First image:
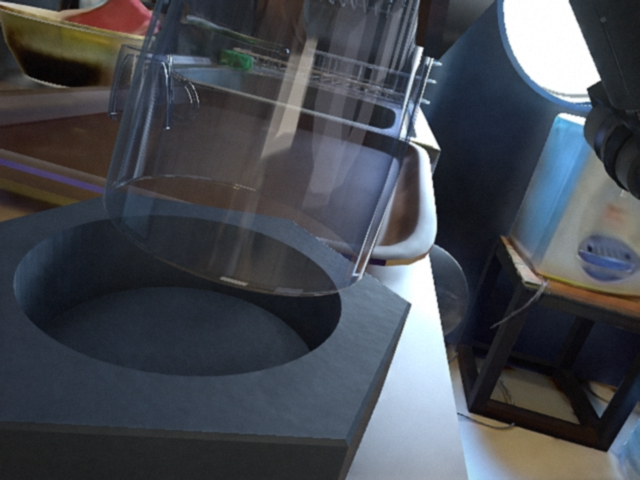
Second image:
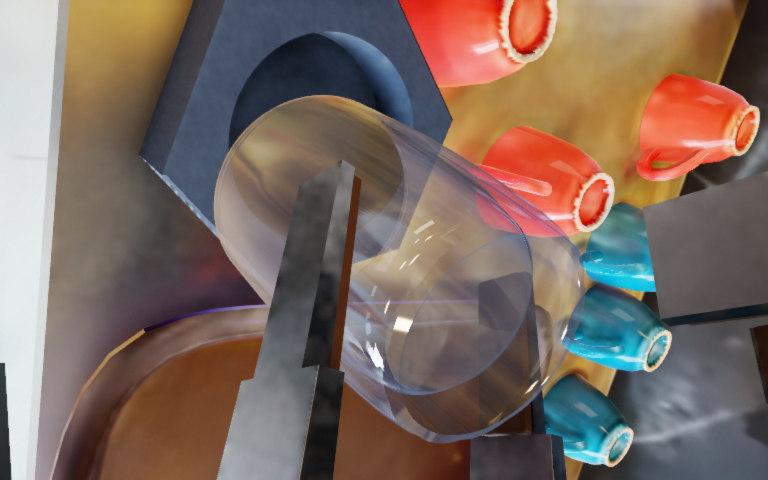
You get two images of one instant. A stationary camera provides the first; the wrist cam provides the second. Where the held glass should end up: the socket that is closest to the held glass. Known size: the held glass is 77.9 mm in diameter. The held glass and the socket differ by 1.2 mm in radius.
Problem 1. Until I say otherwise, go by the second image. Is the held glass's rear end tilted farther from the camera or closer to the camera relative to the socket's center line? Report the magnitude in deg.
Closer, 4.9°

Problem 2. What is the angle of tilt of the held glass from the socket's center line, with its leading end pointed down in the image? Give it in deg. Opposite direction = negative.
-3.9

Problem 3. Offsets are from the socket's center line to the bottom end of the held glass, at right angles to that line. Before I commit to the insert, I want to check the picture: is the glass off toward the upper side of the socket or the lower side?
It's off toward the lower side in the picture.

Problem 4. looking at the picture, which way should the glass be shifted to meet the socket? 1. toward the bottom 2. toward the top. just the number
2
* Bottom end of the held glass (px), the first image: (242, 227)
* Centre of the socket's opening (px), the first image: (194, 274)
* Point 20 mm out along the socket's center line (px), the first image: (204, 204)
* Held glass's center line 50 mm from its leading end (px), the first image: (293, 58)
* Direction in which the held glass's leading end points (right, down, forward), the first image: [-0.33, 0.89, 0.33]
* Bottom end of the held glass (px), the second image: (318, 200)
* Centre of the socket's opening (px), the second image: (330, 143)
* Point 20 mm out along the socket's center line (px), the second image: (358, 153)
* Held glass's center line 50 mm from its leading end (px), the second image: (381, 249)
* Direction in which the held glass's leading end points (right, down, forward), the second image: [-0.48, -0.36, 0.80]
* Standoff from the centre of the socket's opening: 8 mm
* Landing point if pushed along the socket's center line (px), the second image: (308, 194)
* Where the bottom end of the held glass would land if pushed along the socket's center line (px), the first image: (238, 251)
